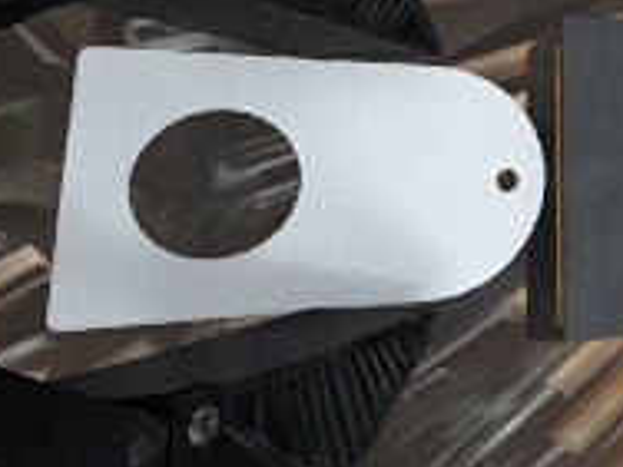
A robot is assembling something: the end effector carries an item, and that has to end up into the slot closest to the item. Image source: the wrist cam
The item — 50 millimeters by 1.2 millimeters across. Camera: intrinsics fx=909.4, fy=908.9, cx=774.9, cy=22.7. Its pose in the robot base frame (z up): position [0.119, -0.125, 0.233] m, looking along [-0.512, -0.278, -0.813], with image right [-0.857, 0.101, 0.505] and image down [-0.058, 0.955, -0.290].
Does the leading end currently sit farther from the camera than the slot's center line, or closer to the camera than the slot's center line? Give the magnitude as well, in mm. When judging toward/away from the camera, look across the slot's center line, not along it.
Can't tell exactly from this view: probably between 0.0 mm and 11.0 mm farther. A closer look or another angle would help.

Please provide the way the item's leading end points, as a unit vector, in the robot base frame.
[-1.00, 0.01, -0.07]

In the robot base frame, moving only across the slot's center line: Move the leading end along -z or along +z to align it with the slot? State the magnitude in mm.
+z, 3.4 mm

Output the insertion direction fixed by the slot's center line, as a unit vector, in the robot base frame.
[-1.00, 0.03, 0.00]

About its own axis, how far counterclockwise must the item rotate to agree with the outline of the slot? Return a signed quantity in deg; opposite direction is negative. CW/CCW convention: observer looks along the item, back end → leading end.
7

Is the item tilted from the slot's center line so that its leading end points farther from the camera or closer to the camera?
farther

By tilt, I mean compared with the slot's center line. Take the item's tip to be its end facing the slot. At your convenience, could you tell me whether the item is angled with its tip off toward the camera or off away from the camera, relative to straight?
Away

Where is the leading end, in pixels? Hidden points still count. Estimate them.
[543, 180]

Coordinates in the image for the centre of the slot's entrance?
[558, 178]

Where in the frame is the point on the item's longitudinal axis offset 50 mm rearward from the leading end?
[304, 182]

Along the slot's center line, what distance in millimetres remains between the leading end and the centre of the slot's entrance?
2.4 mm

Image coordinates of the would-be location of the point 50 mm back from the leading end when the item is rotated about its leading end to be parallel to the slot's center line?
[302, 181]

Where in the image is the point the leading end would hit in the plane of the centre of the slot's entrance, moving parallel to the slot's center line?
[554, 180]
